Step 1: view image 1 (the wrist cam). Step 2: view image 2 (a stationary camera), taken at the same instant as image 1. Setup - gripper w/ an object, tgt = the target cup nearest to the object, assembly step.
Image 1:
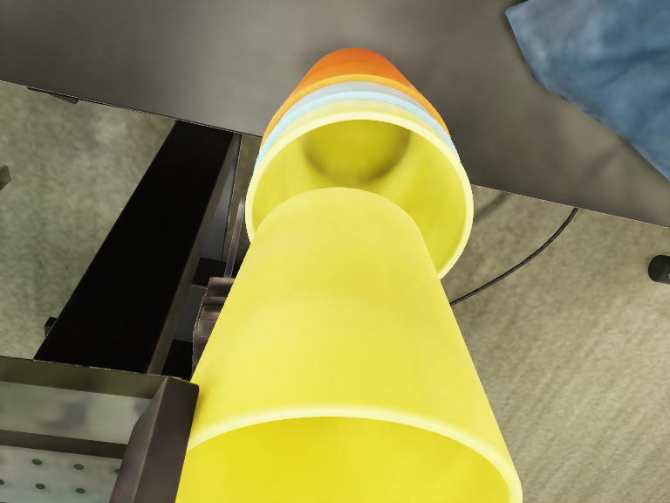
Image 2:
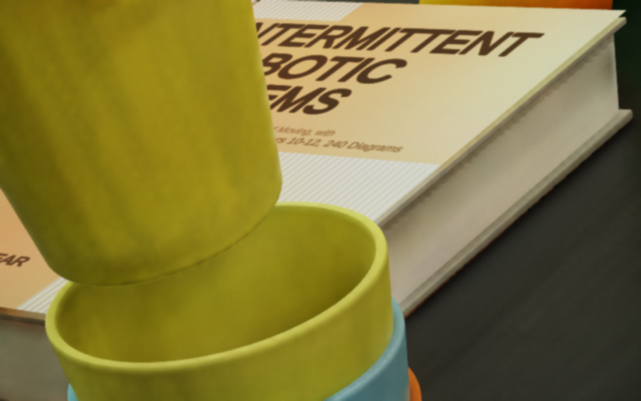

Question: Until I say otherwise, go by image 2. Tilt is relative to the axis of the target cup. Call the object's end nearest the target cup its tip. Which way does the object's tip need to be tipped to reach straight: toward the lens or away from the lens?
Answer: Toward the lens, by 5°.
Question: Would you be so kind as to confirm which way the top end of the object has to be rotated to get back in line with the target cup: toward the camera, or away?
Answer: Away
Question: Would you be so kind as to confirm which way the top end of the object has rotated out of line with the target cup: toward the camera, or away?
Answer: Toward
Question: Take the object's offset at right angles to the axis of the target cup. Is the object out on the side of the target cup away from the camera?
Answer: Yes
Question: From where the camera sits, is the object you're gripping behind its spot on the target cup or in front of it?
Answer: Behind
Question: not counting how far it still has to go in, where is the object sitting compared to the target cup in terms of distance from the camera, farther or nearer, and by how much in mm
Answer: farther, 2 mm
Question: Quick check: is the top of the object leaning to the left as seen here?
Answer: Yes.
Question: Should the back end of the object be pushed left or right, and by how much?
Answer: Right, 5°
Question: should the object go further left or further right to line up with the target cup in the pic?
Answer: further right
